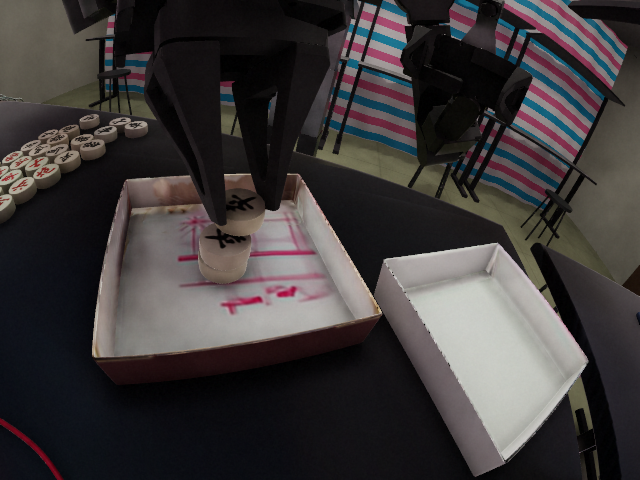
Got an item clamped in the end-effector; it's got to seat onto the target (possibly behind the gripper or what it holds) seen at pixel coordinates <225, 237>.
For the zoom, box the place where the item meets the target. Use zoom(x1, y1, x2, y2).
zoom(180, 140, 310, 270)
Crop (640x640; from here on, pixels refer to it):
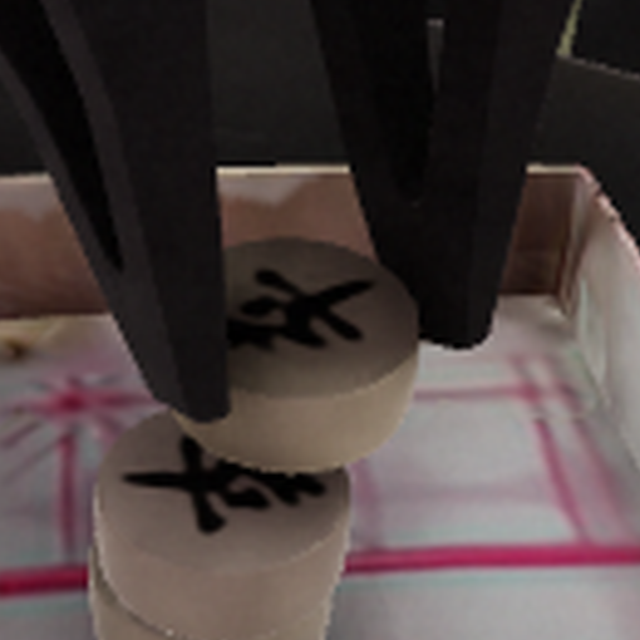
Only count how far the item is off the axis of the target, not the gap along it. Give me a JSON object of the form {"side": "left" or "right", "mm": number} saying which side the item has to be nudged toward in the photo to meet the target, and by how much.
{"side": "left", "mm": 6.2}
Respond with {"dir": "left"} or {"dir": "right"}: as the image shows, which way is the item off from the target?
{"dir": "right"}
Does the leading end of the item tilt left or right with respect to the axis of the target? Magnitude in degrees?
0 degrees
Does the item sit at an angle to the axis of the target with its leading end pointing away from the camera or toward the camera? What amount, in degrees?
away, 4 degrees
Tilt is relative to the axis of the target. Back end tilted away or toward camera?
toward
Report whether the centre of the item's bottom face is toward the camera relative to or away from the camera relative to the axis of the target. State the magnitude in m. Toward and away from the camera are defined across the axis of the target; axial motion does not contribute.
away, 0.0111 m
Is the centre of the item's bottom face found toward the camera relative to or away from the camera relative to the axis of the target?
away
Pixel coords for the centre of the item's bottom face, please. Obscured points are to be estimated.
(288, 388)
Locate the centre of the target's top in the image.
(223, 478)
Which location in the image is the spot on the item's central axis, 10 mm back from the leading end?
(294, 314)
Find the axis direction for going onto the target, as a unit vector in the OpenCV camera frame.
[-0.23, 0.74, 0.63]
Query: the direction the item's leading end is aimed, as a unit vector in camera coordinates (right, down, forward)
[-0.25, 0.69, 0.68]
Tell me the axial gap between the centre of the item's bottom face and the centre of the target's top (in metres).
0.0033 m
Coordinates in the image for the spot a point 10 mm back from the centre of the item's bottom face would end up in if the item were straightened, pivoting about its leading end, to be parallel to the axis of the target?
(294, 310)
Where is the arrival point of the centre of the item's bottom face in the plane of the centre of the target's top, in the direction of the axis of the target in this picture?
(286, 411)
